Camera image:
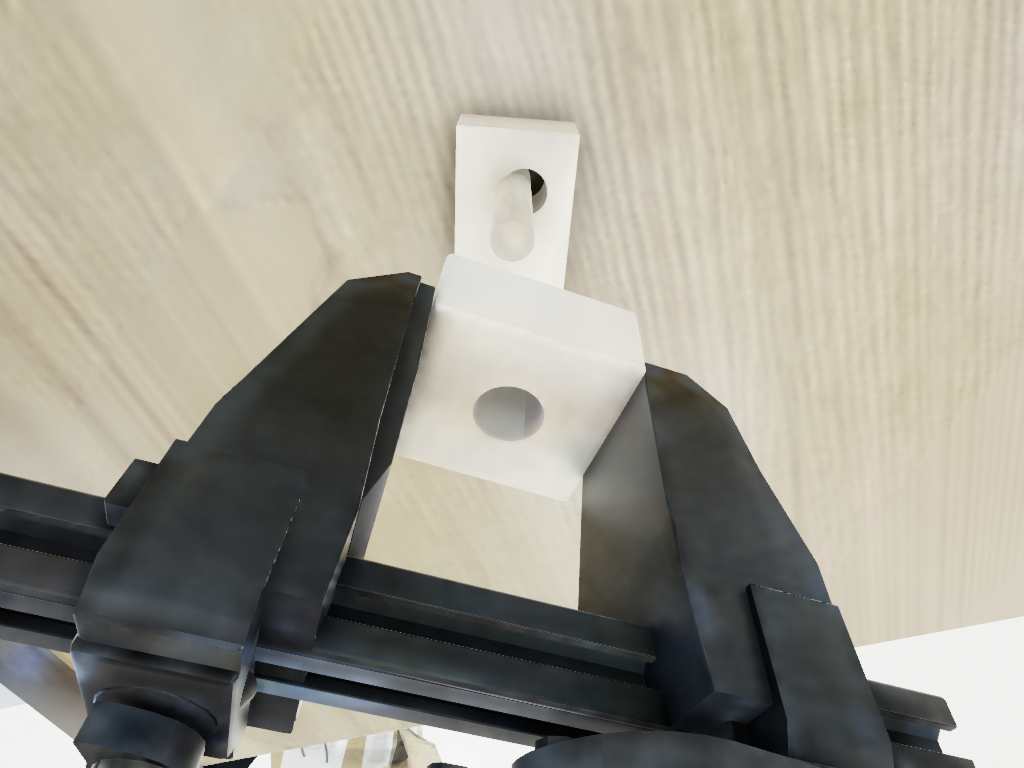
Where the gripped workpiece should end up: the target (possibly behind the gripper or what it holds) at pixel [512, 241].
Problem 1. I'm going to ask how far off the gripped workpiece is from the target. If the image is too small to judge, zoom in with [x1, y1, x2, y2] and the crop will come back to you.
[310, 190, 650, 530]
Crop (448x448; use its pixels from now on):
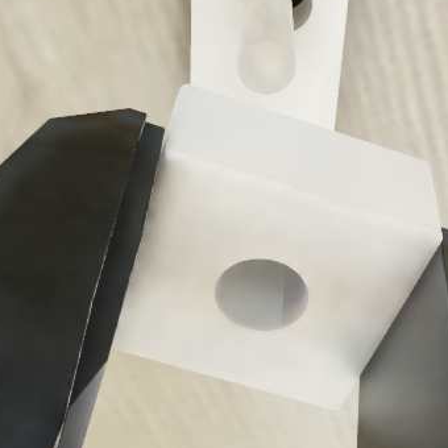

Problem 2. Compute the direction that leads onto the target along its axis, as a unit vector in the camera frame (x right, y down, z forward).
[0.01, -0.54, 0.84]

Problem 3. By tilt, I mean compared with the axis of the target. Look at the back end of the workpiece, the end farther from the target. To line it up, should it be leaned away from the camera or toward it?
Toward it

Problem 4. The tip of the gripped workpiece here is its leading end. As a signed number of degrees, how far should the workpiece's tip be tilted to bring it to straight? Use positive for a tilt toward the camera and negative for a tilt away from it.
-6°

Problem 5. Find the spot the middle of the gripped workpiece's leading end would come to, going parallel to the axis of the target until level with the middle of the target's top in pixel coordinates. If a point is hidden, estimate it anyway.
(270, 110)

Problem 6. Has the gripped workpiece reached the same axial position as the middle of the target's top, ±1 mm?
No

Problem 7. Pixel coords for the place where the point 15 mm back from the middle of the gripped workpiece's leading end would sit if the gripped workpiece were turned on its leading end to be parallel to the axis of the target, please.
(269, 287)

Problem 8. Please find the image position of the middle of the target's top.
(266, 67)

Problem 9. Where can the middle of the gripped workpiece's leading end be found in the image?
(269, 218)

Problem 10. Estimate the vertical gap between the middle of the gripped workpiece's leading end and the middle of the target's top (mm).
34.0 mm

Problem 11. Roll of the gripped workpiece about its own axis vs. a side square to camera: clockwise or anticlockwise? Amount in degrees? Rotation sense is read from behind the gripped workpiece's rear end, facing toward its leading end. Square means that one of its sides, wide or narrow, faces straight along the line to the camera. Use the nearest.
Clockwise, 14 deg

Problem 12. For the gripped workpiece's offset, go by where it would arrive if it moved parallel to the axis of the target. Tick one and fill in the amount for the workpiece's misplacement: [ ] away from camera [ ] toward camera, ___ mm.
Away from camera, 7.1 mm

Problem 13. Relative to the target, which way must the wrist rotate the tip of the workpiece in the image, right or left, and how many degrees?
Left, 3 degrees
